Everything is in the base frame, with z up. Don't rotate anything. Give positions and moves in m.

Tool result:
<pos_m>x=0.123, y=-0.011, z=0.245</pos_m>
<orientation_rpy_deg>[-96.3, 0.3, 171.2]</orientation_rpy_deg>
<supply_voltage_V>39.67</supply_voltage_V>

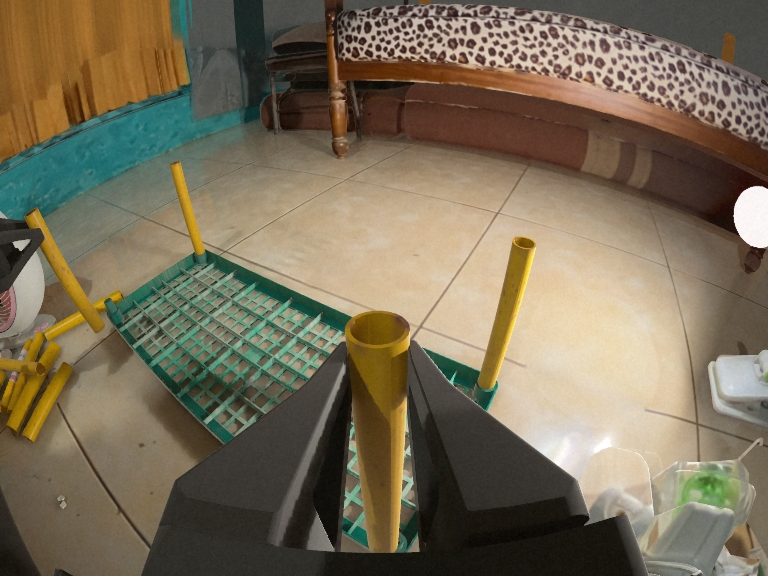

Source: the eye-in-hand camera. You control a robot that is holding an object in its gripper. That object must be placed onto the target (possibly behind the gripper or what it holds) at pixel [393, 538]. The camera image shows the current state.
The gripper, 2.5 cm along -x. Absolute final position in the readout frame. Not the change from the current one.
x=0.098, y=-0.011, z=0.245
